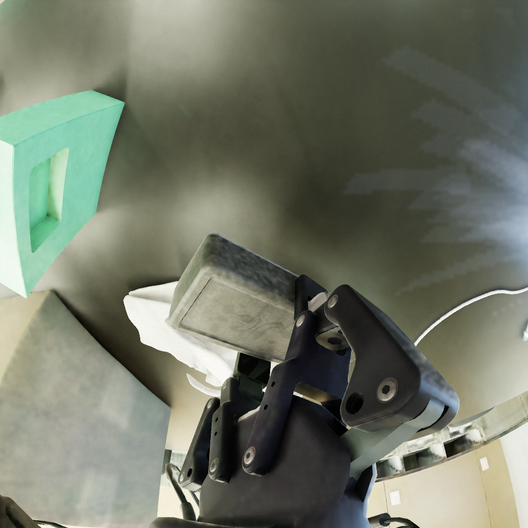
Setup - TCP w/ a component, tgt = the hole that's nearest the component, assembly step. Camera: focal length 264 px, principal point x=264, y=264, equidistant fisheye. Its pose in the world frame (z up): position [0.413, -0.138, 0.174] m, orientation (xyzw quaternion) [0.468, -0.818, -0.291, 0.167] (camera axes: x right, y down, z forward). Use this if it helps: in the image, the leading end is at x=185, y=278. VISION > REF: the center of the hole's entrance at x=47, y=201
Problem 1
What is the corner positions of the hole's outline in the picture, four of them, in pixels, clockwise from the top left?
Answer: x=29, y=169, x=70, y=145, x=60, y=223, x=31, y=255
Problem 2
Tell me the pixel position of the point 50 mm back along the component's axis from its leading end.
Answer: x=263, y=312
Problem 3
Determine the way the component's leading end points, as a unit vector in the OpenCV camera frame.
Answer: [-0.82, -0.42, -0.40]
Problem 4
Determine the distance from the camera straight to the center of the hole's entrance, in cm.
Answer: 15.7 cm
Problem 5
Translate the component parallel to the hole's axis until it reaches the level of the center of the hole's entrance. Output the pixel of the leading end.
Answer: x=44, y=212
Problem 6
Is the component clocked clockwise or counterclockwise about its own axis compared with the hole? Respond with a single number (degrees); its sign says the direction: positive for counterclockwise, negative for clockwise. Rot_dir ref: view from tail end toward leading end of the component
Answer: -5.5
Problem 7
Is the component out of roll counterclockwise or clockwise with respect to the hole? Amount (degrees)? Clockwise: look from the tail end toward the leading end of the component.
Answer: Clockwise, 5.5°
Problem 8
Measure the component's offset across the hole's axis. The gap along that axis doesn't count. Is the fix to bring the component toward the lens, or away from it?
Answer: Toward the lens, 1.9 mm.
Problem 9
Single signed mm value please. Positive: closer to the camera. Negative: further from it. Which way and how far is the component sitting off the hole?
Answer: -1.9
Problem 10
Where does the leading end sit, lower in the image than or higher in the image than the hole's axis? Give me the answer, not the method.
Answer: Lower
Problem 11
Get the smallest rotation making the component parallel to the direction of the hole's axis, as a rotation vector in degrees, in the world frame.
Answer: [-1, 2, 4]
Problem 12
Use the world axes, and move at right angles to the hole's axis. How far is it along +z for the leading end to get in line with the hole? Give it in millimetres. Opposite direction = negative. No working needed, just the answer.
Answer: -2.6
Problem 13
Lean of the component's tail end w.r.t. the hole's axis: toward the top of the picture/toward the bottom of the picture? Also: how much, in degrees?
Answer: Down, 1.3°
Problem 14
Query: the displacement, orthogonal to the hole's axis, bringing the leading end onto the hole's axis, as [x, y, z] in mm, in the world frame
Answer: [2.6, -4.7, -2.6]
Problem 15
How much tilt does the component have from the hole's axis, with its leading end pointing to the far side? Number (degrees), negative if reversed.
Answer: -4.9
